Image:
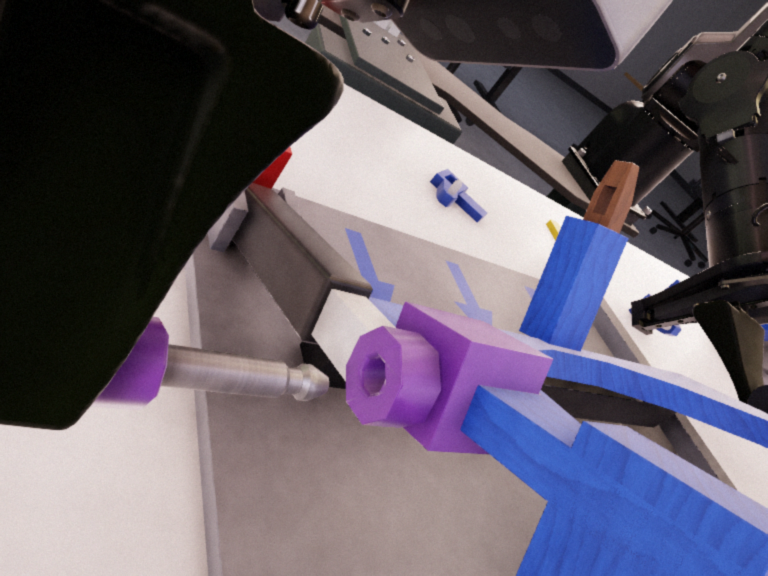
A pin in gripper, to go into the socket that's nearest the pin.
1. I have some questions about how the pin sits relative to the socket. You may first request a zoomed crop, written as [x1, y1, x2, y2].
[230, 280, 480, 530]
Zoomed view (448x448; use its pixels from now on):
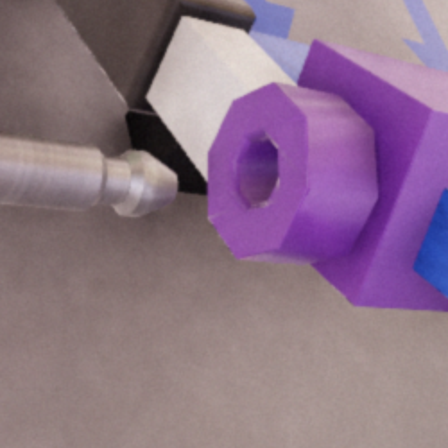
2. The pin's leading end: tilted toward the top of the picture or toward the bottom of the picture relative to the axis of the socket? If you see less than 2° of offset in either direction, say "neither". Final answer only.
neither
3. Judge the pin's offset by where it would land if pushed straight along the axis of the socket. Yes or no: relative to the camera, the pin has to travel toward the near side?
Yes
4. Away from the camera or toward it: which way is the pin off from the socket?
away
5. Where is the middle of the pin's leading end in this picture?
(170, 187)
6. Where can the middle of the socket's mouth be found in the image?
(254, 169)
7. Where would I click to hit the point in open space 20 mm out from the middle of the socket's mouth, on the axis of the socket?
(121, 153)
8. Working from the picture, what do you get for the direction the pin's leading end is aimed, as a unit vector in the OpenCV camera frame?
[0.79, 0.20, 0.58]
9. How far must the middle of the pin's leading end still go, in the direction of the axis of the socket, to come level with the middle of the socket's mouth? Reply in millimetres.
11.8 mm
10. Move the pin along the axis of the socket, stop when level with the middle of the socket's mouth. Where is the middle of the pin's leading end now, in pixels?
(246, 195)
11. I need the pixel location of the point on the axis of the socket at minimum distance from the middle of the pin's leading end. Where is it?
(179, 160)
